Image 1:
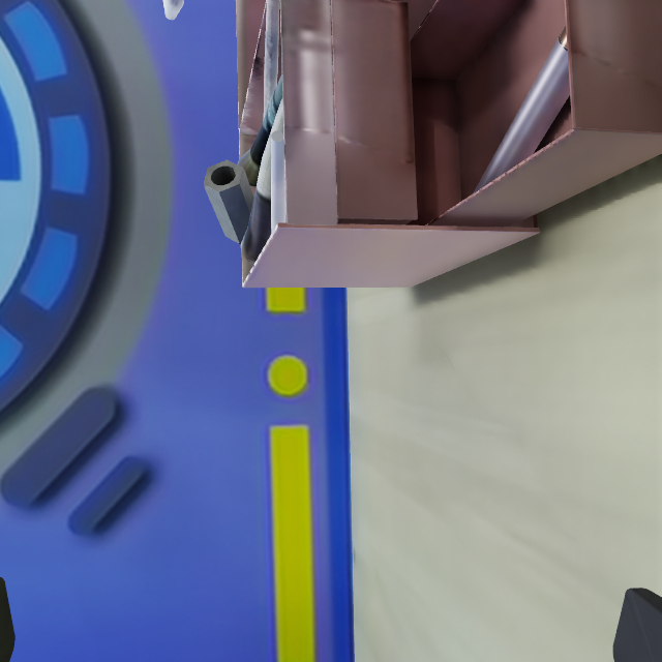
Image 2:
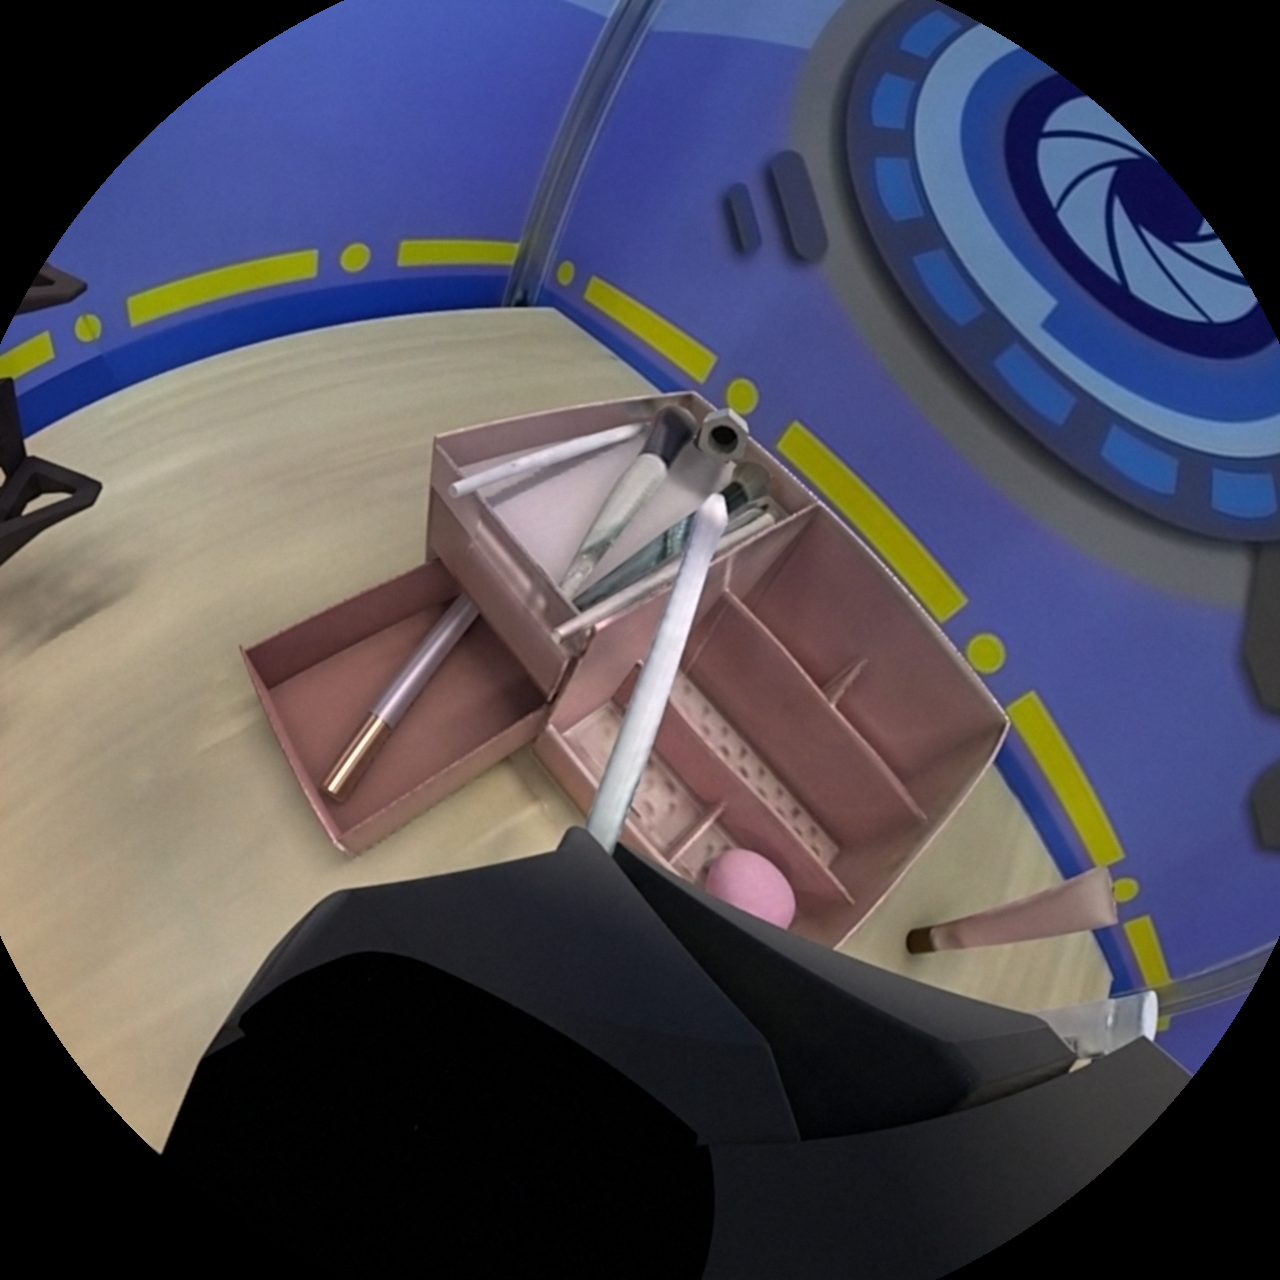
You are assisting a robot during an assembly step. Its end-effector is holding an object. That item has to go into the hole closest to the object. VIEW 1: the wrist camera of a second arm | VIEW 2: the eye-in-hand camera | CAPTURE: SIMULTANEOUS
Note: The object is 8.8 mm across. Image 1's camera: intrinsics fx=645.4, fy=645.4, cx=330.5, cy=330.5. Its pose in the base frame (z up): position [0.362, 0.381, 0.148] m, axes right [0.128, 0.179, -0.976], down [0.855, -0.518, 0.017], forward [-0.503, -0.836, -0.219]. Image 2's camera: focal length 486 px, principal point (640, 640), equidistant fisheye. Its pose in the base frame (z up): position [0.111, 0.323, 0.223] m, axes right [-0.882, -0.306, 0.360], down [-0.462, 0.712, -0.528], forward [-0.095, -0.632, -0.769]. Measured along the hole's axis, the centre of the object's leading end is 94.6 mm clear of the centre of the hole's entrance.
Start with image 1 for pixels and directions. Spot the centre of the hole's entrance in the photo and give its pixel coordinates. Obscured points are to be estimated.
(223, 175)

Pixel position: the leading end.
(170, 17)

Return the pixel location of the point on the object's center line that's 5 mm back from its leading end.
(172, 6)

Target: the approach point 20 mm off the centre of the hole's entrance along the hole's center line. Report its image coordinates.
(213, 149)

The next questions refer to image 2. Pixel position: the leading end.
(717, 498)

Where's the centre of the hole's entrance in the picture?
(722, 439)

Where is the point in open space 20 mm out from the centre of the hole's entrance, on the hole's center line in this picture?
(721, 446)

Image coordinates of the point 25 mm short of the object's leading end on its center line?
(695, 564)

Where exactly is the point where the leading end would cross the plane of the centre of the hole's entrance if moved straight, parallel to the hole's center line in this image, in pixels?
(724, 447)

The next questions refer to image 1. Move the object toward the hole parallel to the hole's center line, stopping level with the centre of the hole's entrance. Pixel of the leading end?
(227, 171)

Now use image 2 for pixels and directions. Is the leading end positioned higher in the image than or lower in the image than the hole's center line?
lower

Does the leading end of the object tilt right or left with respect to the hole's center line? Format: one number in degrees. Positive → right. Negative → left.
8.9

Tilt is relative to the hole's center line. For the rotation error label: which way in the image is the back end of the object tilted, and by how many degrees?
Left, 8.9°

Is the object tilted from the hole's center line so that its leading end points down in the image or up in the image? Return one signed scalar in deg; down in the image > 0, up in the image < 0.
-26.3
